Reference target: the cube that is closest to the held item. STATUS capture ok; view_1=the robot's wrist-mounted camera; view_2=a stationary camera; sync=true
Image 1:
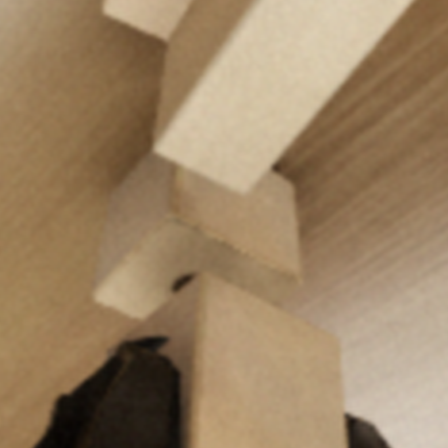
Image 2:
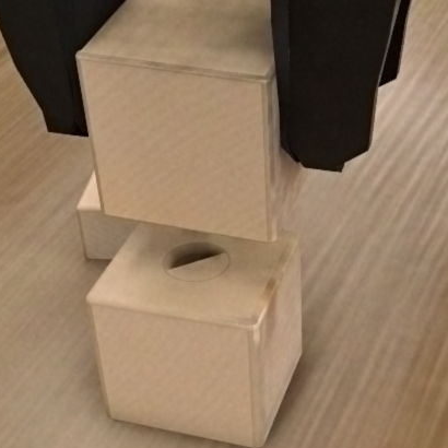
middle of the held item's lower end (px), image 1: (224, 343)
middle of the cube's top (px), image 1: (197, 292)
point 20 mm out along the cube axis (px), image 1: (192, 382)
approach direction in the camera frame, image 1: [-0.04, -0.70, 0.71]
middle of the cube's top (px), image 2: (196, 261)
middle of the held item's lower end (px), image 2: (216, 180)
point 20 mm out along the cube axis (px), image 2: (187, 163)
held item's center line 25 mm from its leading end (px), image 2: (205, 48)
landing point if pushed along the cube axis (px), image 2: (221, 246)
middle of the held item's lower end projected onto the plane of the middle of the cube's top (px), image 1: (225, 283)
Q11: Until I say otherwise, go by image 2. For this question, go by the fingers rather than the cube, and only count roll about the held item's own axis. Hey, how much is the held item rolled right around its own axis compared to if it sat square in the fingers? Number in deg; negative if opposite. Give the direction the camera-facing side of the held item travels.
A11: -2
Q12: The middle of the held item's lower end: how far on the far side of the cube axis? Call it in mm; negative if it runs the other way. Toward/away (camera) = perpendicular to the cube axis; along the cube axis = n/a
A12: 4.0
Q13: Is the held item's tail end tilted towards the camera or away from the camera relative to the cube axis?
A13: towards
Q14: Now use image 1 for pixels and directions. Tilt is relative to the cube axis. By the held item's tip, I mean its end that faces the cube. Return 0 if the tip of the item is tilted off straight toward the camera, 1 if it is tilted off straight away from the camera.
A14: 0
